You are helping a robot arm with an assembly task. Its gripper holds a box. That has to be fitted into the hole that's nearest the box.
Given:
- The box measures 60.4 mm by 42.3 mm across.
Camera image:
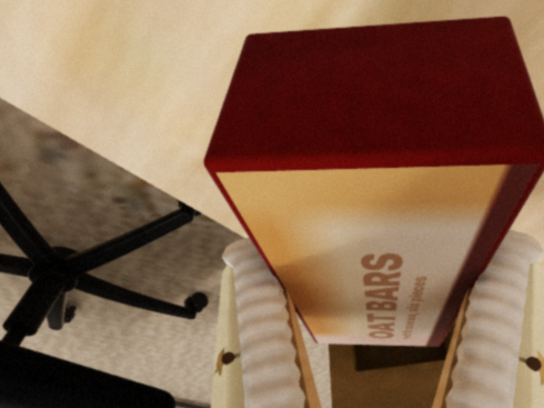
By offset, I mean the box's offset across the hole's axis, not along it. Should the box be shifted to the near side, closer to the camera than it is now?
No

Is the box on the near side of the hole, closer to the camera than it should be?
Yes

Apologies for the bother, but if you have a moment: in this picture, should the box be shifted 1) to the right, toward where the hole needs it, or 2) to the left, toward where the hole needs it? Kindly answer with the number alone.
1

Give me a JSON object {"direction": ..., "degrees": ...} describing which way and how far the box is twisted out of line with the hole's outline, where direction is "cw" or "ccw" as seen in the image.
{"direction": "cw", "degrees": 9}

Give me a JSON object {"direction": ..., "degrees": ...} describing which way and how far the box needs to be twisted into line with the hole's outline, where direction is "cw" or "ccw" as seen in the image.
{"direction": "ccw", "degrees": 9}

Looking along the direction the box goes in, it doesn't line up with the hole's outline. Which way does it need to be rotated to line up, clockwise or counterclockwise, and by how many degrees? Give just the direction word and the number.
counterclockwise 9

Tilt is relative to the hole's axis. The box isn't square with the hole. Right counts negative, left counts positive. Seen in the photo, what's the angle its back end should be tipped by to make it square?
2°

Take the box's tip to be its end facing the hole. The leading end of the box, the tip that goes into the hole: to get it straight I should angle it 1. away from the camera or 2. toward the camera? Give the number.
2

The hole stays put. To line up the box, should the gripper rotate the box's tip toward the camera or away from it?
Rotate the tip 13° toward the camera.

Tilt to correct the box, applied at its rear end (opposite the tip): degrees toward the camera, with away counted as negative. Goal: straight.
-13°
